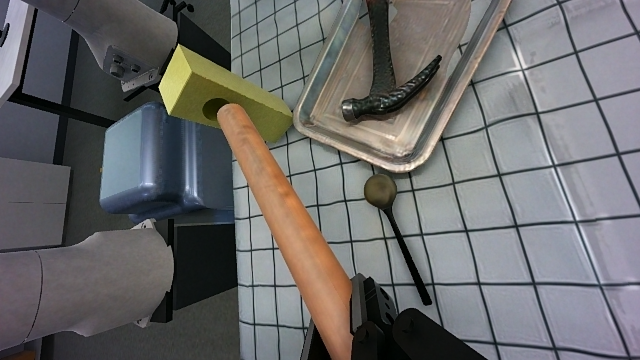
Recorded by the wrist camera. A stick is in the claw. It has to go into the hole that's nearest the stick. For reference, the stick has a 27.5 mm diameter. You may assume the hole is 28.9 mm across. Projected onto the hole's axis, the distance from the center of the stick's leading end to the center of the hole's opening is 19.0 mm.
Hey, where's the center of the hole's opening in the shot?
(217, 110)

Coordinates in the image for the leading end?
(231, 115)

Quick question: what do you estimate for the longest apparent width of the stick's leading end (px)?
29

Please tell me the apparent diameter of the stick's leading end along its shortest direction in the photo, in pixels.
25

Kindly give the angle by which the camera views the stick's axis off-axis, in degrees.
34

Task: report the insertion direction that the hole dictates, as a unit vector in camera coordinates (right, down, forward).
[-0.51, -0.78, 0.37]

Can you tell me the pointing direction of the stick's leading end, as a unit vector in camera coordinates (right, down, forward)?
[-0.51, -0.69, 0.51]

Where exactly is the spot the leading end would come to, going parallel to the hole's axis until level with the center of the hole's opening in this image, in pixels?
(225, 103)

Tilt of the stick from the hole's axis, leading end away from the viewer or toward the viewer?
away

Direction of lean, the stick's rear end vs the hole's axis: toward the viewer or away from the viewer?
toward

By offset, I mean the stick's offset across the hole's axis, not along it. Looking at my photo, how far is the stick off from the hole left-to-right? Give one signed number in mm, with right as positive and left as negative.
+9.5 mm

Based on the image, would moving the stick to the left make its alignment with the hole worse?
No

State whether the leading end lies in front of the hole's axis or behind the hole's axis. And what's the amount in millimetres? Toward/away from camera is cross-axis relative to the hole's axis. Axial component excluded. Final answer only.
4.4 mm in front
